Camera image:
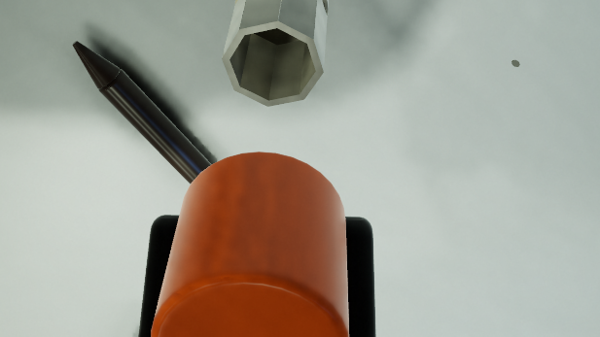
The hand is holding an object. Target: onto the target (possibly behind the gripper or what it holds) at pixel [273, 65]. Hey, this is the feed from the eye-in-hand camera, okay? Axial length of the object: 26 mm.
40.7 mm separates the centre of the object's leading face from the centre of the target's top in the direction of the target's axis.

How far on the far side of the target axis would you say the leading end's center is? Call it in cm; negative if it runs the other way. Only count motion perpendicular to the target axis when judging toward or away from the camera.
0.0

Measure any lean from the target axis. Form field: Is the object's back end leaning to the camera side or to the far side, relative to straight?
The back end leans 5.0° to the camera side.

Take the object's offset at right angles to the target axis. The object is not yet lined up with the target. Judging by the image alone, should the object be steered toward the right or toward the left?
Toward the left

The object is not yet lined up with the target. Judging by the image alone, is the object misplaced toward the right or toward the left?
Toward the right

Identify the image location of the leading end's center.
[263, 216]

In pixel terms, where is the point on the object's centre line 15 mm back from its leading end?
[256, 286]

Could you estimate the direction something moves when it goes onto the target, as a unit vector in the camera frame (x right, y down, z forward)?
[0.06, -0.60, 0.80]

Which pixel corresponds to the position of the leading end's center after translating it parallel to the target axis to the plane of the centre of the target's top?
[285, 68]

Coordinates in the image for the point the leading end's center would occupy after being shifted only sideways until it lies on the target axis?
[248, 212]

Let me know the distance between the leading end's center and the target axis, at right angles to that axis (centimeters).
0.2

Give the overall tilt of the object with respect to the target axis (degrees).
5.2
